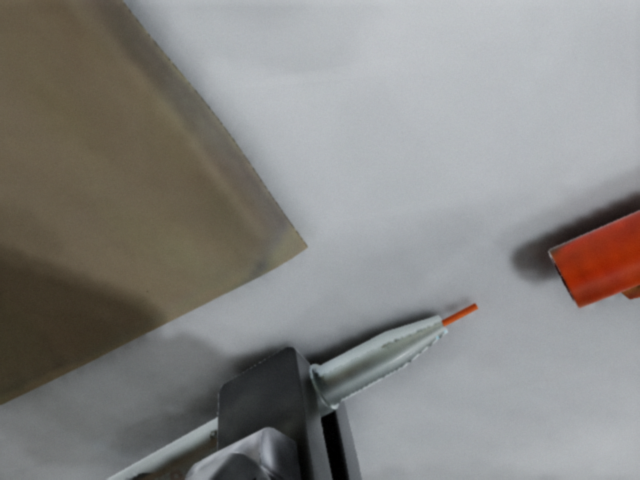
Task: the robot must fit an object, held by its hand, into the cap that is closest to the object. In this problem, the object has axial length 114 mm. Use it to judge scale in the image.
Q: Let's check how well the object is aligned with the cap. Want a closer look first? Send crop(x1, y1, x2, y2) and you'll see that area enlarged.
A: crop(320, 120, 610, 410)
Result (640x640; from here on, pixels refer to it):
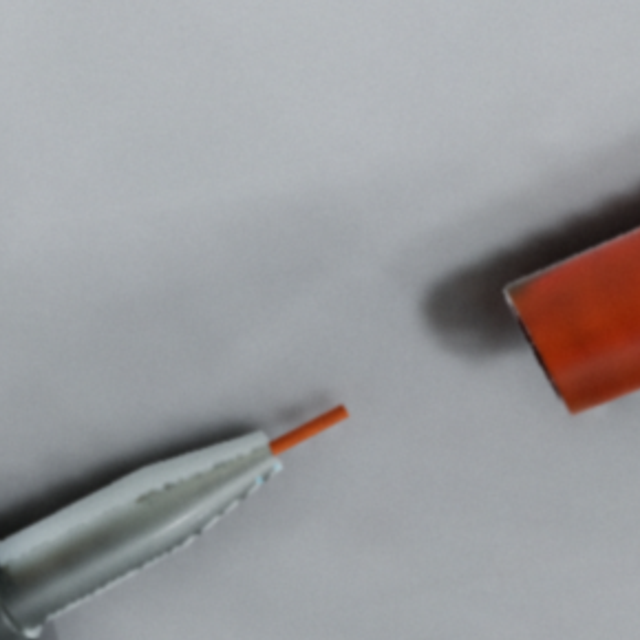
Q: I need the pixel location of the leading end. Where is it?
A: (346, 409)
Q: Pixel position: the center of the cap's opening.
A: (535, 351)
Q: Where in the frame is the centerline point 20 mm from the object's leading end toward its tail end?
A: (164, 506)
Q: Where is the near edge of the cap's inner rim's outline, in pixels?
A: (537, 350)
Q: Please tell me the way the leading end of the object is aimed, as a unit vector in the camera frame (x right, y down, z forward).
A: [0.83, -0.51, -0.22]
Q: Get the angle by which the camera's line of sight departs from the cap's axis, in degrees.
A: 88
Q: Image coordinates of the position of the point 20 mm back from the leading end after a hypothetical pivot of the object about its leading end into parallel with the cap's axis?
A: (159, 487)
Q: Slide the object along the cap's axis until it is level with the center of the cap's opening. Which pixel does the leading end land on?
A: (524, 334)
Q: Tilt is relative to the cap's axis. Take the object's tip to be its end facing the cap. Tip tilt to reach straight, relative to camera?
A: 4° toward the camera.
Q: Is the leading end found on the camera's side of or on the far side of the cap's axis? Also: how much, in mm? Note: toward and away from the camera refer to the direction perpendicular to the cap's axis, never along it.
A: Can't tell exactly from this view: somewhere between 10.0 mm to the camera's side and 10.0 mm to the far side. A closer look or another angle would help.
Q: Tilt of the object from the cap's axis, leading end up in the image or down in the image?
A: up
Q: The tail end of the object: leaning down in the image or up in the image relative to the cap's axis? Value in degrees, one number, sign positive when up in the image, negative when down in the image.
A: -5
